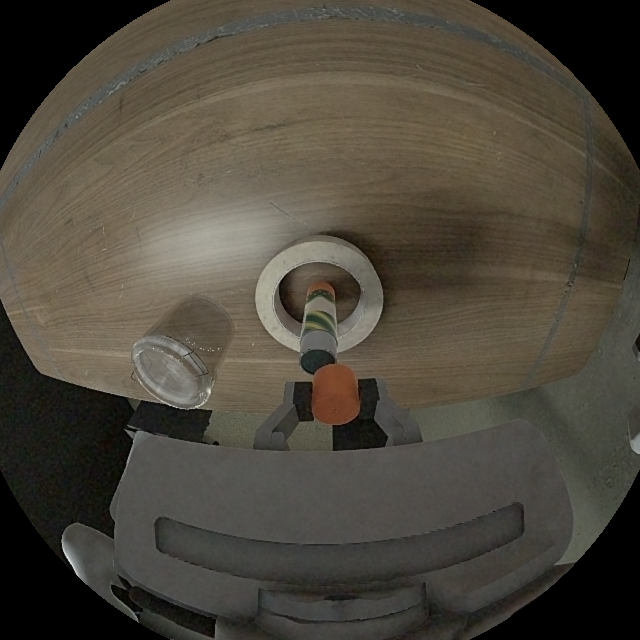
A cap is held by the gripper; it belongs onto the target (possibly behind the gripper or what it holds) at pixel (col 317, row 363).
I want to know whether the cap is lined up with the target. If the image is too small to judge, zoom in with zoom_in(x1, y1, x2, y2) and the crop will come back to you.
zoom_in(260, 350, 400, 490)
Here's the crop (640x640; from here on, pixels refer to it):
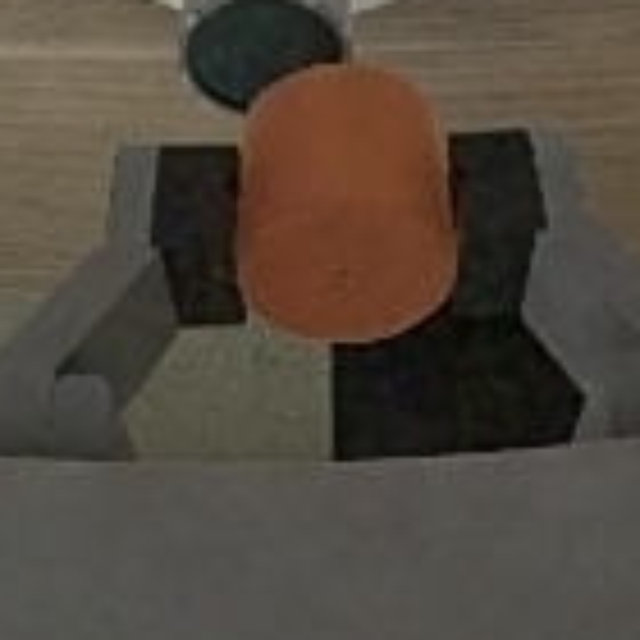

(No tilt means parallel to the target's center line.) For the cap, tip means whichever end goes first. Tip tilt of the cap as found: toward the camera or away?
As found, the tip is tilted 5° away from the camera.

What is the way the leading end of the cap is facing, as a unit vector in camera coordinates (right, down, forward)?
[0.02, -0.45, 0.89]

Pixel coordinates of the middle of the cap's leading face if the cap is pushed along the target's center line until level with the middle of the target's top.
[338, 84]

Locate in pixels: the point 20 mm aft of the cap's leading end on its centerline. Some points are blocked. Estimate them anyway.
[344, 251]

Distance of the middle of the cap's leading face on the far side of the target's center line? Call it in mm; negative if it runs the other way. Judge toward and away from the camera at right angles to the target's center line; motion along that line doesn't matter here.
5

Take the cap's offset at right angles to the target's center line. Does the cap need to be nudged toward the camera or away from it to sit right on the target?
Toward it

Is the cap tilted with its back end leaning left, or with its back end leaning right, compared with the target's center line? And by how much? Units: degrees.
0°

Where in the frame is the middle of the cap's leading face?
[339, 142]

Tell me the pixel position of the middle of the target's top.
[264, 59]

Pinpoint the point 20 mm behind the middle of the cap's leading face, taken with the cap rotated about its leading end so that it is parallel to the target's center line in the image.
[342, 261]

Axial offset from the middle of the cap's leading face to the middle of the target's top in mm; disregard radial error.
11 mm
